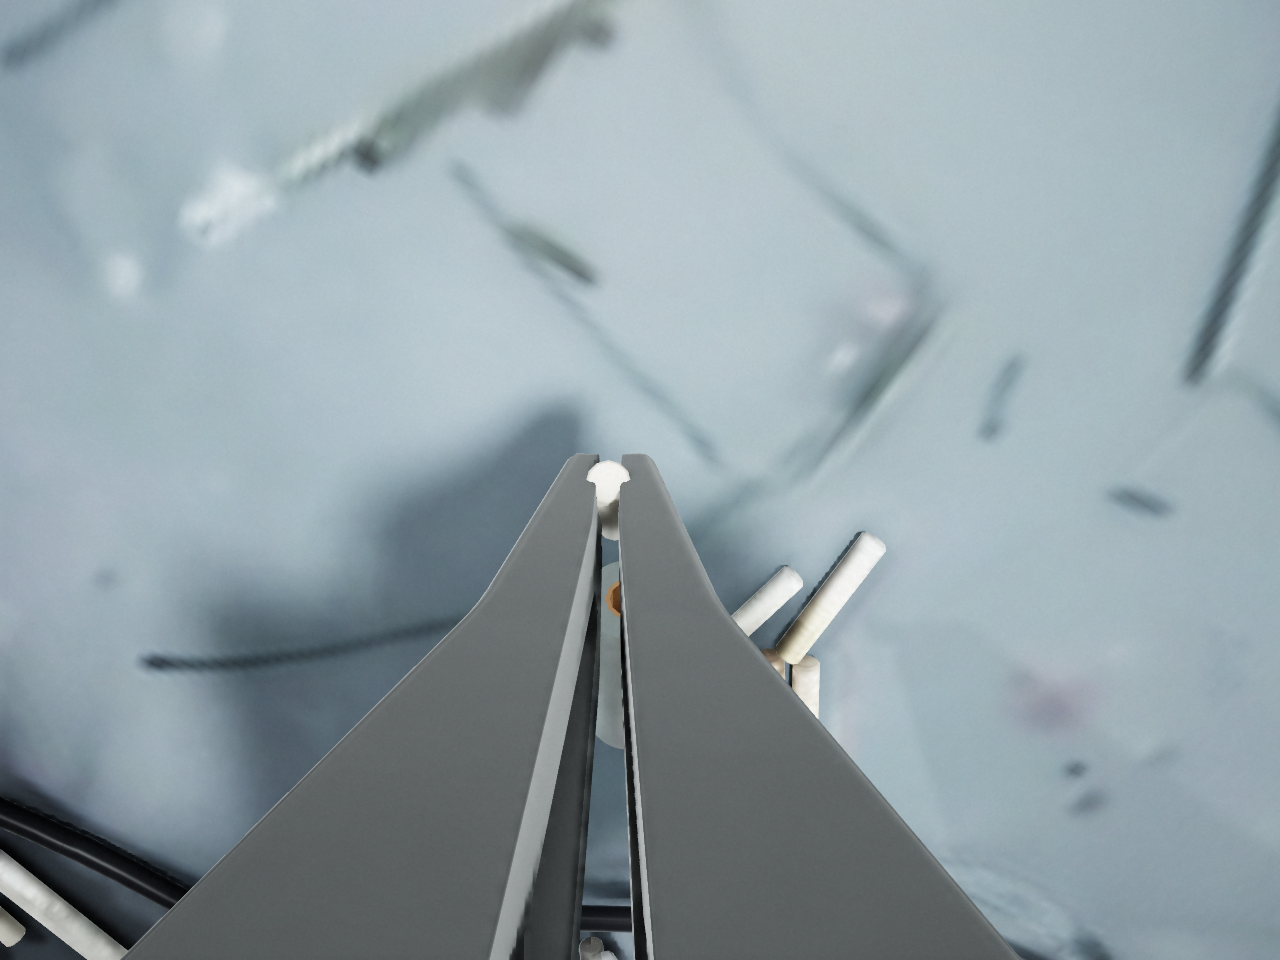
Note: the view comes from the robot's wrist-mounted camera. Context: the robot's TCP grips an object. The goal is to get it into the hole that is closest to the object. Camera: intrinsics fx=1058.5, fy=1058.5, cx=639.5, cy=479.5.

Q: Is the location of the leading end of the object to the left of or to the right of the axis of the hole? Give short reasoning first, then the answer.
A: Leading end at (614, 523), hole at (629, 598)
Gap along the axis ≈ 22.7 mm
Pushed straight in, it lands at (615, 615)
Its miss has a component of 14.1 px left
Scale that way ≈ 6.9 px/mm
Offset = 14.1 / 6.9 = 2.0 mm
Answer: left
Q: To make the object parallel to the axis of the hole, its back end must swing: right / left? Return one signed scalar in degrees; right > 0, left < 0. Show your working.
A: Leading end at (614, 523)
20 mm back along its center line: (610, 495)
If it were straight, that would be at (614, 419)
The difference has a component of 3.2 px left
At about 9.06 px/mm, that's 3.2 / 9.06 = 0.4 mm
Its back end leans asin(0.4 / 20) = 1° that way, so its leading end points right
Answer: 1
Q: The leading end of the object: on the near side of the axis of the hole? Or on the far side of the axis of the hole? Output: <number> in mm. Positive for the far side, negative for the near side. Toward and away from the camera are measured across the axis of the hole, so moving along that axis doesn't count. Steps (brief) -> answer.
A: Leading end at (614, 523), hole at (629, 598)
Gap along the axis ≈ 22.7 mm
Pushed straight in, it lands at (615, 615)
Its miss has a component of 16.4 px to the near side
Scale that way ≈ 5.95 px/mm
Offset = 16.4 / 5.95 = 2.8 mm
Answer: -2.8
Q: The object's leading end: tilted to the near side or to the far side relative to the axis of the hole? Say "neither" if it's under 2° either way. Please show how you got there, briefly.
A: If it were straight, the object would be seen about 36° from end-on
It's seen about 9° from end-on
Its back end leans 36 - 9 = 27° to the near side, so its leading end points to the far side
Answer: far side
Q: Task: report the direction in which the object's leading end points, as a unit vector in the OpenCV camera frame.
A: [0.00, 0.19, 0.98]
